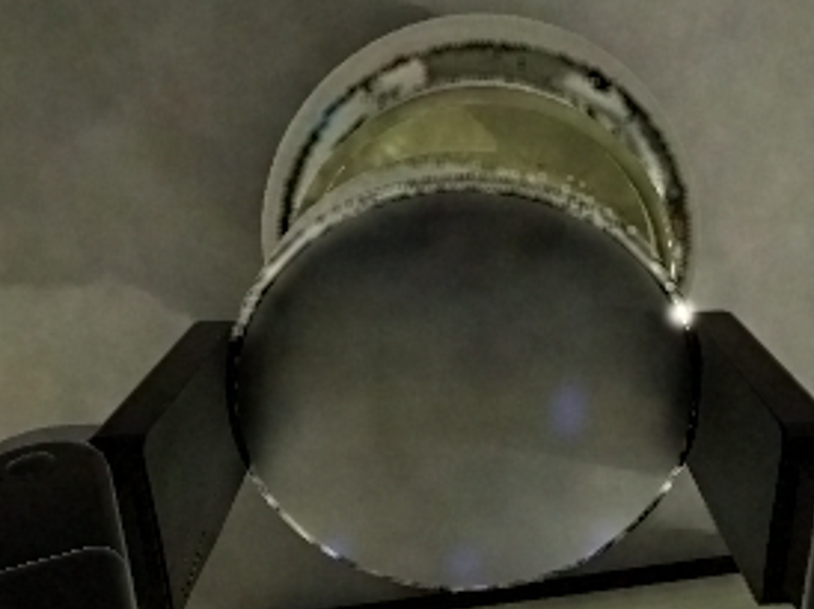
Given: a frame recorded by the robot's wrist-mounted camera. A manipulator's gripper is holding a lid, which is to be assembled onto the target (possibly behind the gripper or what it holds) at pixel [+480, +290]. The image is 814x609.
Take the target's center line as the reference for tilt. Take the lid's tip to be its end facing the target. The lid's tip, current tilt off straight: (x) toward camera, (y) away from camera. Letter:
x

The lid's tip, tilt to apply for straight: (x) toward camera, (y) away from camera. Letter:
y

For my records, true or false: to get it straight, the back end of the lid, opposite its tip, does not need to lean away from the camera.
True

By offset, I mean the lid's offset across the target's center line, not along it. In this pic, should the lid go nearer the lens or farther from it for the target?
Nearer

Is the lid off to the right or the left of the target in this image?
The left
